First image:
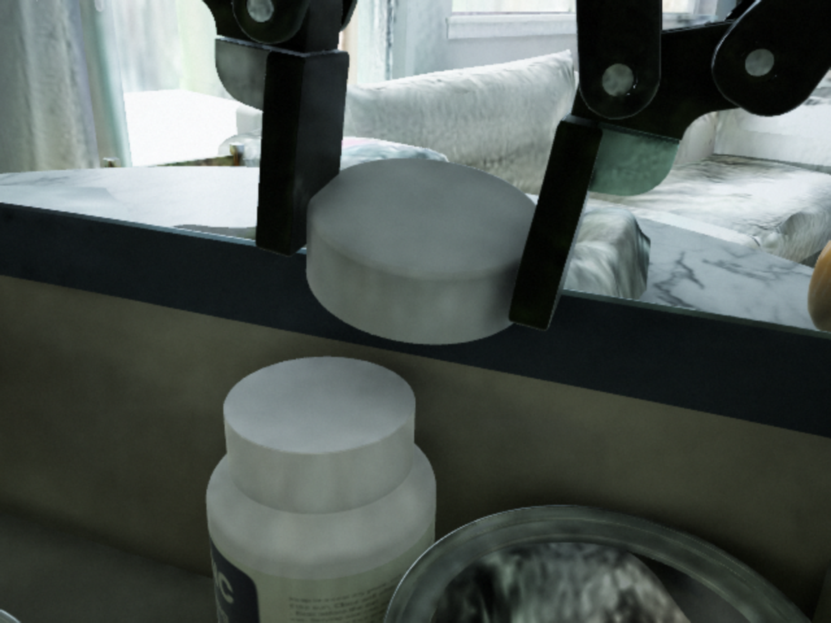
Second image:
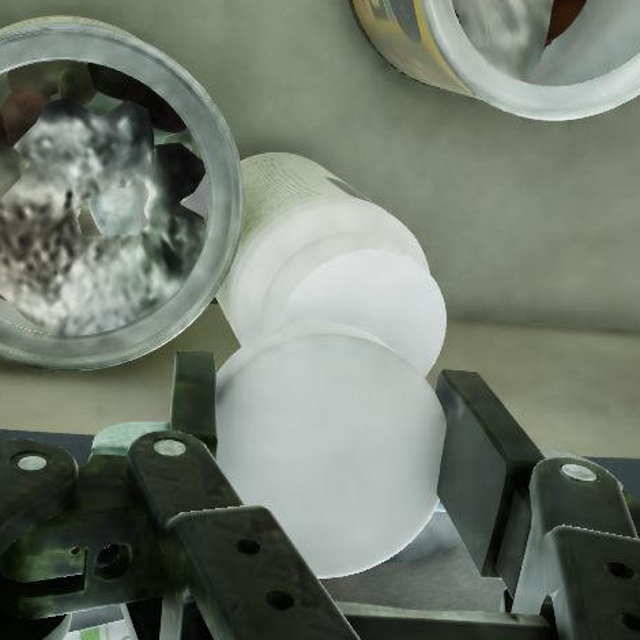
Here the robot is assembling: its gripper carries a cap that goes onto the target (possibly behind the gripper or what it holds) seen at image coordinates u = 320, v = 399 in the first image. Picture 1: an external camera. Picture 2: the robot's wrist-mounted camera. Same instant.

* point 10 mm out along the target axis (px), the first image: [319, 357]
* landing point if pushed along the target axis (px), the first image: [417, 389]
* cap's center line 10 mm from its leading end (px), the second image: [320, 451]
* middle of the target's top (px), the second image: [362, 334]
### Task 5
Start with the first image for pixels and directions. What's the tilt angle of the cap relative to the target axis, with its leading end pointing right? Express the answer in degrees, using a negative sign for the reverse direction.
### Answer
-4
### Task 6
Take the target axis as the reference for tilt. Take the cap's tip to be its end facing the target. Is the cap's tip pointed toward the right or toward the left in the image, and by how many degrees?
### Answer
Toward the left, 4°
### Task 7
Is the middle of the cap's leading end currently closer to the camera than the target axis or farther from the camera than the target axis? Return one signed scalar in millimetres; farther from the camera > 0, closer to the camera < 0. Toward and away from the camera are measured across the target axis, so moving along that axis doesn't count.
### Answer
3.9
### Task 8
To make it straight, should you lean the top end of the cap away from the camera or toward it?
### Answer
away
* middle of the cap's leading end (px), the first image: [420, 273]
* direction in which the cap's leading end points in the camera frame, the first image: [-0.10, 0.80, 0.60]
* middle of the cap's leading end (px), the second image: [312, 435]
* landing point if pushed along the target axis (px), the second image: [279, 378]
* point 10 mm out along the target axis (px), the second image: [377, 351]
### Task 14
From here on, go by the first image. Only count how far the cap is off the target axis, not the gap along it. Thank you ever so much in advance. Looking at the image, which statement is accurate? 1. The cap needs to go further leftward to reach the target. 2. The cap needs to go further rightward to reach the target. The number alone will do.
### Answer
1
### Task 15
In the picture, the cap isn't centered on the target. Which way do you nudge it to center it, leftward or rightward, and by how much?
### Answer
Leftward, 21.2 mm
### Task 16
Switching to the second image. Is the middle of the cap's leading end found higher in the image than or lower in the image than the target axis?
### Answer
lower
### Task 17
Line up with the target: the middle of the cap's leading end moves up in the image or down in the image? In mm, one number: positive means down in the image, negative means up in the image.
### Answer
-9.7
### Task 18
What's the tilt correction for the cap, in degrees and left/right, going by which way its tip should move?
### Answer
7° left
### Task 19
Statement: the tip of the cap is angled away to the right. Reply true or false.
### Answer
true
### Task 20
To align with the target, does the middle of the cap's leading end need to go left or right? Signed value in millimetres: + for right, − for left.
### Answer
19.3
